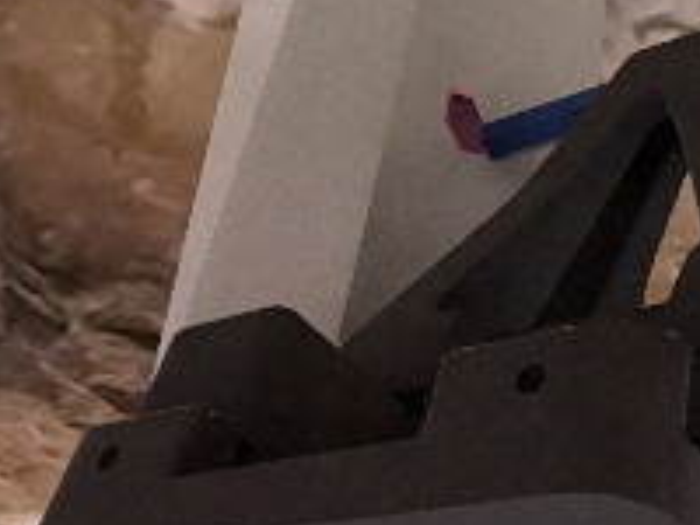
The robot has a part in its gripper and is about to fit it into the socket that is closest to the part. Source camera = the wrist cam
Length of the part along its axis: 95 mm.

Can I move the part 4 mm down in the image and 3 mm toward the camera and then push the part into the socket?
Not yet. That move goes the wrong way. Move the part 4 mm up in the image and 3 mm toward the camera. Then guide it straight in.

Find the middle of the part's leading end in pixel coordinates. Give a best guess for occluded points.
[492, 142]

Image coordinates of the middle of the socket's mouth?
[466, 123]

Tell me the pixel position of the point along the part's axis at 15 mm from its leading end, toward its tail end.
[566, 119]

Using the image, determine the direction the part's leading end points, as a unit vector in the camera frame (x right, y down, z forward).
[-0.84, 0.28, 0.46]

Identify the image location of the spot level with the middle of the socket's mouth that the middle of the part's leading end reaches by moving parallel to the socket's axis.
[483, 145]
